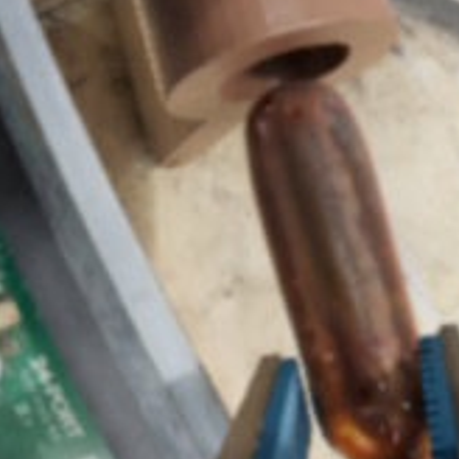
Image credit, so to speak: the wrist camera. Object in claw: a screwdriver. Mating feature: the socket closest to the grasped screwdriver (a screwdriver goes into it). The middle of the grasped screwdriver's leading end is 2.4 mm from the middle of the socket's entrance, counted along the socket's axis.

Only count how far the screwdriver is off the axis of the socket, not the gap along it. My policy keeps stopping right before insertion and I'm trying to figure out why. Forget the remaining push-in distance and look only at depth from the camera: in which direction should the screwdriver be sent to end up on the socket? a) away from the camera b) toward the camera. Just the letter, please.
b
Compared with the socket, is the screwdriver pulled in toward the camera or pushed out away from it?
Pushed out
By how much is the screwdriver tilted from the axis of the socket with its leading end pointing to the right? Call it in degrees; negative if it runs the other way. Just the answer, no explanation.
3
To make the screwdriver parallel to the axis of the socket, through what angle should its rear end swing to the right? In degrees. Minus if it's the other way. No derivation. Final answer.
3
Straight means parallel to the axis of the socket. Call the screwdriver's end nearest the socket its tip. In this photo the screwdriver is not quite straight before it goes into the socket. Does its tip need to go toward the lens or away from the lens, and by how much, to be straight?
Toward the lens, 12°
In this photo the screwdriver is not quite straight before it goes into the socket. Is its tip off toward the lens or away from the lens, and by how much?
Away from the lens, 12°
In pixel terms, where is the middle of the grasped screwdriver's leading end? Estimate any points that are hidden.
(287, 91)
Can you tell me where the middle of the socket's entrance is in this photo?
(284, 74)
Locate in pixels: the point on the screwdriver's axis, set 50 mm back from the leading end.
(351, 319)
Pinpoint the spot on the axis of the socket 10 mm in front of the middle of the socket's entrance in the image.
(299, 119)
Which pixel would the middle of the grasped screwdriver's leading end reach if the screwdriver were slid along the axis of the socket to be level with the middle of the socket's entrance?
(284, 81)
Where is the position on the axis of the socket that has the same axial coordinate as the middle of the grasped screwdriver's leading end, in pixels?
(287, 84)
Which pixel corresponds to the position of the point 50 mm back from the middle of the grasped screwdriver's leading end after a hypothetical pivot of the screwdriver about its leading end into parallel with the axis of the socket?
(364, 321)
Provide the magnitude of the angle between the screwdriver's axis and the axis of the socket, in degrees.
12°
